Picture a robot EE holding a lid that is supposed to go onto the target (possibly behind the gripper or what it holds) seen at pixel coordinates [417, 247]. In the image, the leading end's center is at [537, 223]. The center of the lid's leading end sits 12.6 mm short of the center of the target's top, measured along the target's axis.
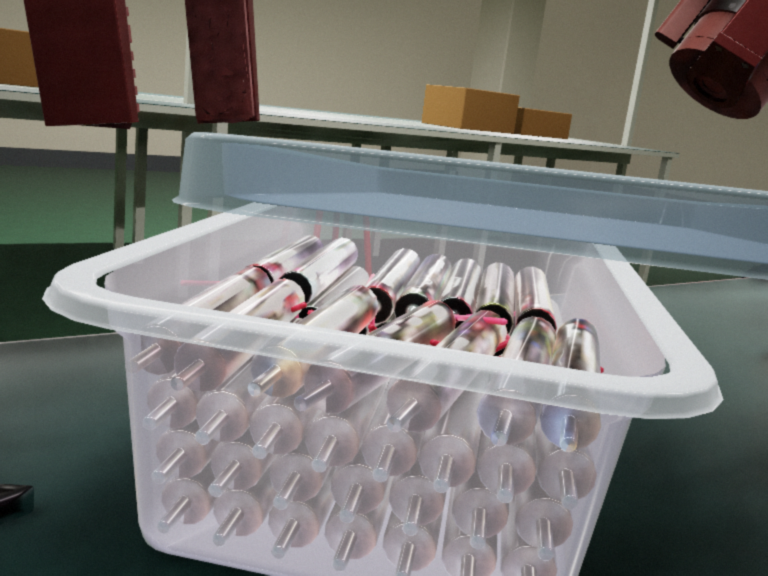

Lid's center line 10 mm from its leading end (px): [542, 182]
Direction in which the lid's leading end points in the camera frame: [-0.11, 0.98, 0.15]
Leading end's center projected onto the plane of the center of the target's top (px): [528, 273]

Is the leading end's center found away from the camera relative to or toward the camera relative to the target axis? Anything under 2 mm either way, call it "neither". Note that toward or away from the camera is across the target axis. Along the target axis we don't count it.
Toward

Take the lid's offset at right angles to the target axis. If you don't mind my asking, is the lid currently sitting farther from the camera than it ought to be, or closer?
closer

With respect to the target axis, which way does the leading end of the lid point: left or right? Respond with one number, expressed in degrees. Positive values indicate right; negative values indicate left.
1

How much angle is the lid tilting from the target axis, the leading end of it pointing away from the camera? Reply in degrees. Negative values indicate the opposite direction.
-6

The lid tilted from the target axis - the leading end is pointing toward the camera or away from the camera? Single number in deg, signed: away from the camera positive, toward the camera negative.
-6

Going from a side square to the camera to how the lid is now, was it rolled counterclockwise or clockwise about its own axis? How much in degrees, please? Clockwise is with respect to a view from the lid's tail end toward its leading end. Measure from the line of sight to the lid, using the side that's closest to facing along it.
Counterclockwise, 3 deg

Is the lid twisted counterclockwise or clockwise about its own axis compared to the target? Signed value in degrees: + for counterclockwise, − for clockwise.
0

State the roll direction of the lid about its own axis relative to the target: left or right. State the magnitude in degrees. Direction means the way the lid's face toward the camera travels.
0 deg
